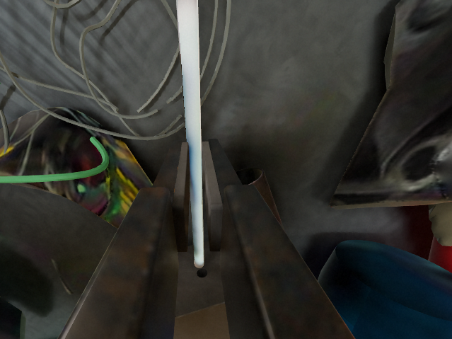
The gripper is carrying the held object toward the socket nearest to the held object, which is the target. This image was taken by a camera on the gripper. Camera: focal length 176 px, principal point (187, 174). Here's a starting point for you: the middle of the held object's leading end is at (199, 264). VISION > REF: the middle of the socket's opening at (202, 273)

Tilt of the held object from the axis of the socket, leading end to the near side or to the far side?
Far side
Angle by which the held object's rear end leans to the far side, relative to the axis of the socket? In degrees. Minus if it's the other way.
-13
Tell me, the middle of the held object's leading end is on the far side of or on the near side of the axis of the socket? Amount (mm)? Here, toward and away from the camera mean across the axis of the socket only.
3 mm to the far side
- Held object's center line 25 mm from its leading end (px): (198, 243)
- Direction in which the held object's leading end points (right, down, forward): [0.06, 0.86, 0.50]
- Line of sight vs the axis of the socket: 44 degrees
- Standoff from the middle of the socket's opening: 6 mm
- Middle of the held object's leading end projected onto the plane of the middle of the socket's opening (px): (200, 270)
